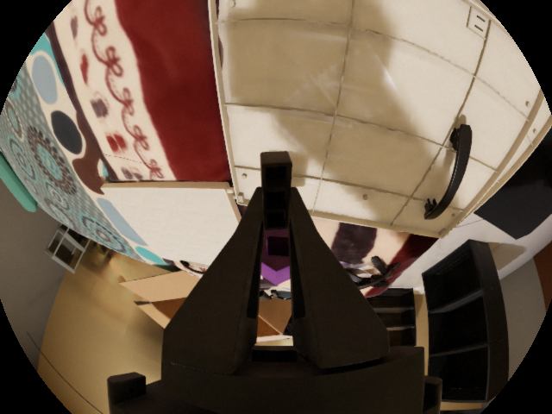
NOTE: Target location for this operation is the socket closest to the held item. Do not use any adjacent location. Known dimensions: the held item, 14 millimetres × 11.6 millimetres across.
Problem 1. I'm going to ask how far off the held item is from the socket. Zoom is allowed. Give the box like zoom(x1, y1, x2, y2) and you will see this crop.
zoom(210, 120, 360, 270)
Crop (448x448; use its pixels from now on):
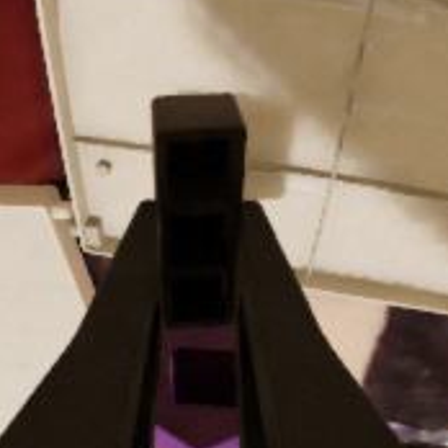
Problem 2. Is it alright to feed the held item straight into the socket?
Not yet. Swing the held item's tail end 8 deg to the near side, pivoting on its leading end. Turn it 11 deg clockwise, as seen from its tail end. Move the held item 2.3 mm right and 2.2 mm to the far side. Then push it straight in.
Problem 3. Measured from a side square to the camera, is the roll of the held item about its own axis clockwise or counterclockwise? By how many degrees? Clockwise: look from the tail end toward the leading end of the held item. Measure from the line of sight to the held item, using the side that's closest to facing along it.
7 deg counterclockwise
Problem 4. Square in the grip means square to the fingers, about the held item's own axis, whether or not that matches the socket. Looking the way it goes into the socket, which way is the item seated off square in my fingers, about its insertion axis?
Counterclockwise
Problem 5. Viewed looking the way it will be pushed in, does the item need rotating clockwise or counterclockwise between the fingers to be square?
clockwise
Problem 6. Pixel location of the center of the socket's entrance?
[205, 376]
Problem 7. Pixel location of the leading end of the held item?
[195, 306]
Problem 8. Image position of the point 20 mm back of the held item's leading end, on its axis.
[196, 229]
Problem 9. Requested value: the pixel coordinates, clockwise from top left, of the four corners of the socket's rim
[172, 346], [243, 351], [240, 407], [165, 402]
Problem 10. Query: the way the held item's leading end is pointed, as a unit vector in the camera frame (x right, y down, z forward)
[-0.01, 0.74, 0.68]
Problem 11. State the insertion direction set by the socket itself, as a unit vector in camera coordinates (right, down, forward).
[0.00, 0.63, 0.77]
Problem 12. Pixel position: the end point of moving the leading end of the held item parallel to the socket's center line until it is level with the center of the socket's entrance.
[196, 384]
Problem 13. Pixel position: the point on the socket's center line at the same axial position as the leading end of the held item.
[207, 298]
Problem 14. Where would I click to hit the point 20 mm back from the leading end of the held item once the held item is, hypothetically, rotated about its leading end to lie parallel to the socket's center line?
[195, 240]
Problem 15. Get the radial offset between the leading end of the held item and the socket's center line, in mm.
3.2
